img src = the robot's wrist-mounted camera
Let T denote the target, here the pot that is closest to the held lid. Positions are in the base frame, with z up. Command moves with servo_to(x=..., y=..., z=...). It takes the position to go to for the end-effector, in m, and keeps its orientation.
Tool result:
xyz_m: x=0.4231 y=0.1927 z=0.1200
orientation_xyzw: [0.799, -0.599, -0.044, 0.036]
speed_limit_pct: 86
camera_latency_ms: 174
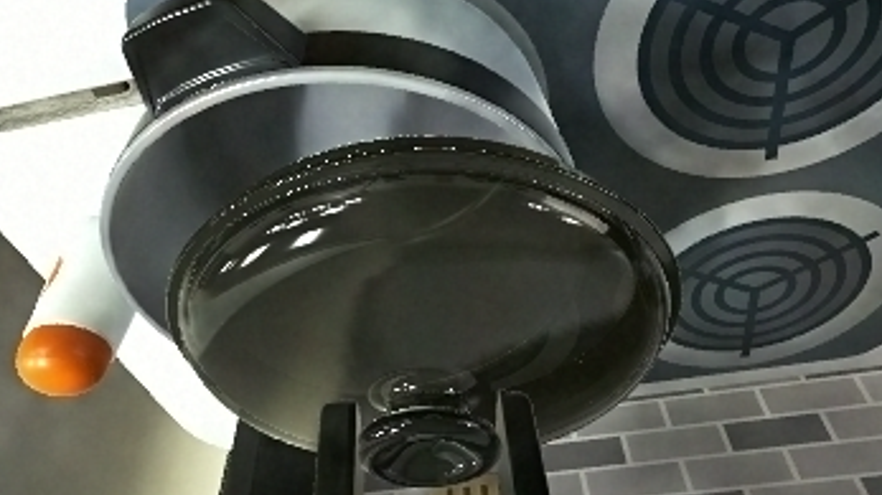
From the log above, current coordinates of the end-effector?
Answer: x=0.4231 y=0.1927 z=0.1200
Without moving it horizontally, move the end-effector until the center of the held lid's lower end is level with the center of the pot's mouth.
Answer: servo_to(x=0.4231, y=0.1927, z=0.1123)
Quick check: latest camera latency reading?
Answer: 174 ms
